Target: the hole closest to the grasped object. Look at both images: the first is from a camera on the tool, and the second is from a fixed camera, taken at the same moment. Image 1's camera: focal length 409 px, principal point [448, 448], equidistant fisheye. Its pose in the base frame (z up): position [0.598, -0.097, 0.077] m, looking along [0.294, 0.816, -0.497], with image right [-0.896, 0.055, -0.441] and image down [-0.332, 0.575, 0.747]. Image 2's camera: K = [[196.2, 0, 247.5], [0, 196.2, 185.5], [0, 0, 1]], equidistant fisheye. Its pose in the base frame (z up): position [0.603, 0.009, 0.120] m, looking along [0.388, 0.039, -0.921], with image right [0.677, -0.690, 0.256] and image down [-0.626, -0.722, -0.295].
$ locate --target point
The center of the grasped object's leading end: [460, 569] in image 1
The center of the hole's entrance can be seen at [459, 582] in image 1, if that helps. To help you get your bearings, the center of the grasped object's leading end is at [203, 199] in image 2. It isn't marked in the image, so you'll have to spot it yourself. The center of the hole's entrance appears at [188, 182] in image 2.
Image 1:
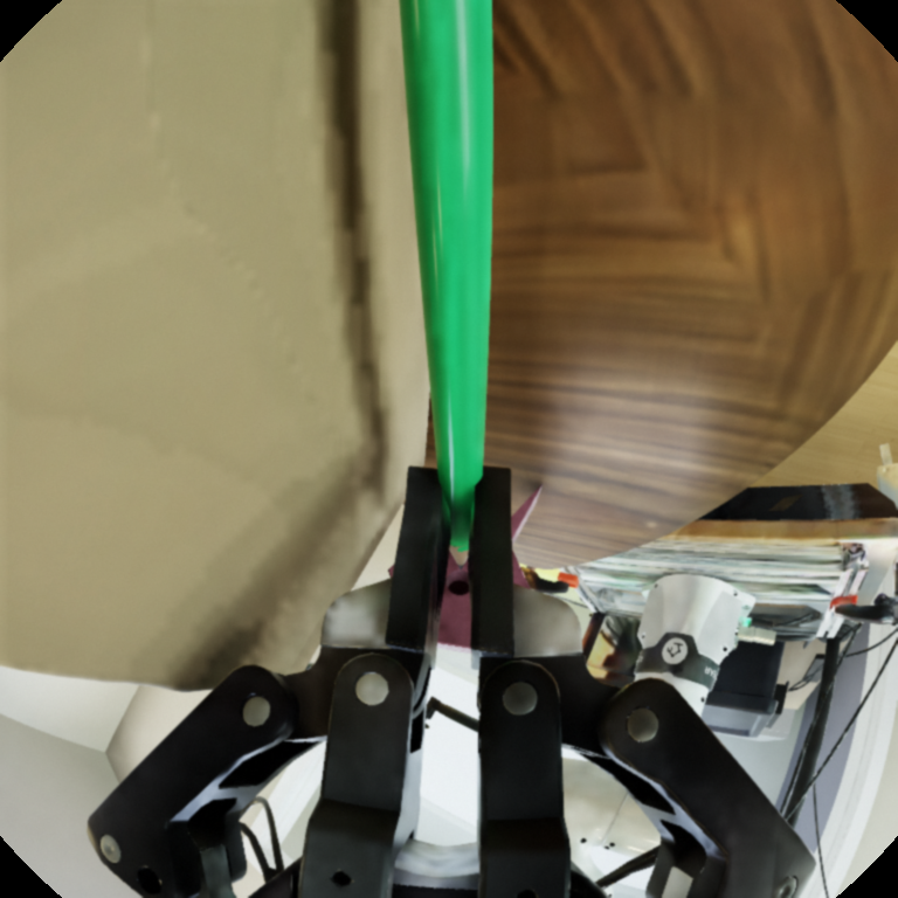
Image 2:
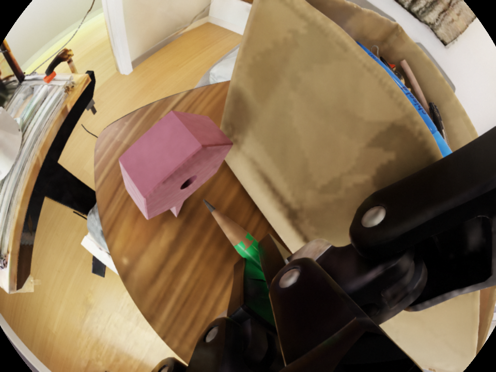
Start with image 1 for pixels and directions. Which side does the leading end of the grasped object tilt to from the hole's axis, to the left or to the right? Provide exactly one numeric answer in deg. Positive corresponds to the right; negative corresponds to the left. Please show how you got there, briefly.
Leading end at [460, 569]
50 mm back along its center line: [458, 471]
If it were straight, that would be at [462, 489]
The difference has a component of 4.3 px to the left
At about 5.24 px/mm, that's 4.3 / 5.24 = 0.8 mm
Its rear end leans asin(0.8 / 50) = 1° that way, so its leading end points to the right
Final answer: +1
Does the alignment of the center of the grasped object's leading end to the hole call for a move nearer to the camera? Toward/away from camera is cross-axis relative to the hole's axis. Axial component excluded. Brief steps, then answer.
Image 1: leading end at [460, 569], hole at [459, 582]
Image 2: leading end at [203, 199], hole at [188, 182]
Let g be the gap along the axis, d the offset away from image 1's camera, and s the offset to the right in image 1
s ≈ 0.4 mm
In image 1 it looks 4.1 mm out along the axis: 0.27 g + 0.96 d = 4.1
In image 2 it looks 8.8 mm out along the axis: 0.96 g + 0.25 d + 0.07 s = 8.8
Solving: g = 8.7 mm, d = 1.8 mm
Final answer: yes
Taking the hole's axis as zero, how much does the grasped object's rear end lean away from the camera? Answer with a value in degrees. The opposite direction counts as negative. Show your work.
If it were straight, the grasped object would be seen about 17° from end-on
It's seen about 22° from end-on
Its rear end leans 22 - 17 = 5° further from the camera, so its leading end points nearer to the camera
Final answer: +5
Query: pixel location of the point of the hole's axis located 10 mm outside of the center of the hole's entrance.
[459, 573]
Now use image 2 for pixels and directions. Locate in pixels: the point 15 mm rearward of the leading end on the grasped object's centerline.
[229, 227]
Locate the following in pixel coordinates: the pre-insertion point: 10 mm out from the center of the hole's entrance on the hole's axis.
[205, 201]
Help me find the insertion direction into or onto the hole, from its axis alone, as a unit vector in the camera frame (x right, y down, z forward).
[-0.66, -0.75, 0.05]
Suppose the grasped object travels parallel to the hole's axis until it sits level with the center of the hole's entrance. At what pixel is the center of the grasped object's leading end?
[189, 183]
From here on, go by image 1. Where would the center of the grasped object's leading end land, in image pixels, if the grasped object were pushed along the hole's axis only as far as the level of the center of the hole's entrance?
[460, 577]
